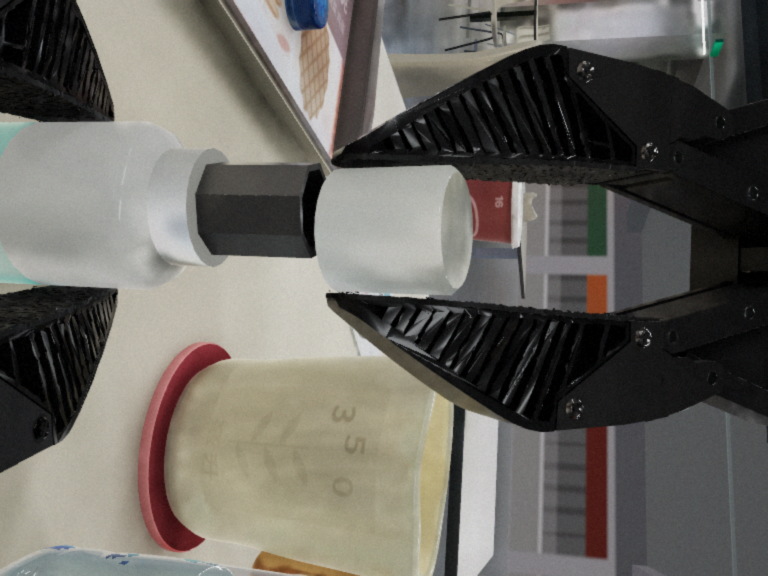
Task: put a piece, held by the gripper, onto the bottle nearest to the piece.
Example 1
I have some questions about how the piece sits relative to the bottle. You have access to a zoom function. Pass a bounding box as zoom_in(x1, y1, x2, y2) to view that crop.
zoom_in(220, 100, 500, 380)
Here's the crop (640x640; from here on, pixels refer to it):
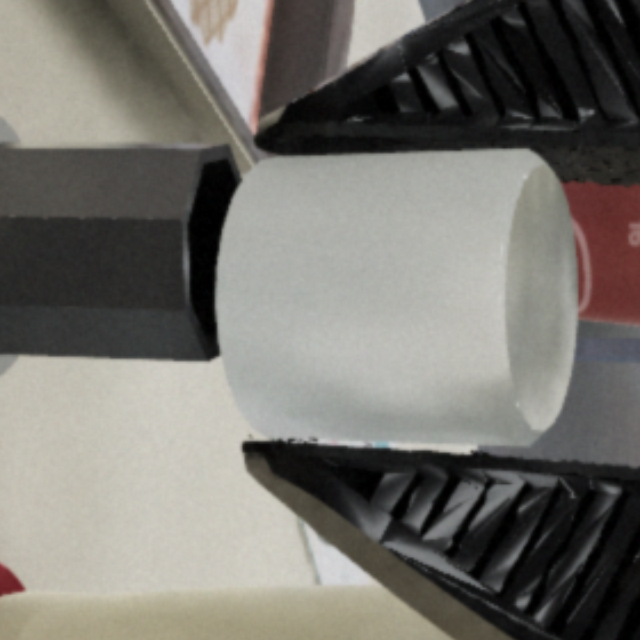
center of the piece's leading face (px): (279, 299)
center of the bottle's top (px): (218, 252)
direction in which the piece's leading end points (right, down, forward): [-0.93, -0.03, 0.37]
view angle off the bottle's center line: 71 deg
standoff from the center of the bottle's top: 6.2 mm
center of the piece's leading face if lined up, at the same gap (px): (280, 253)
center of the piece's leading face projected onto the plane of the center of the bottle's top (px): (217, 297)
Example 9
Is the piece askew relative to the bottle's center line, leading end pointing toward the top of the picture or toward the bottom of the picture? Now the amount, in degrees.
down, 1 deg
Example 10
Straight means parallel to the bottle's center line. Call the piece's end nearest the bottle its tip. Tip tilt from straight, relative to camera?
8° away from the camera.
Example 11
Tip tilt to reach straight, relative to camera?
8° toward the camera.
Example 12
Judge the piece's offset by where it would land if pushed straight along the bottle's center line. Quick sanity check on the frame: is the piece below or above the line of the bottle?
Below
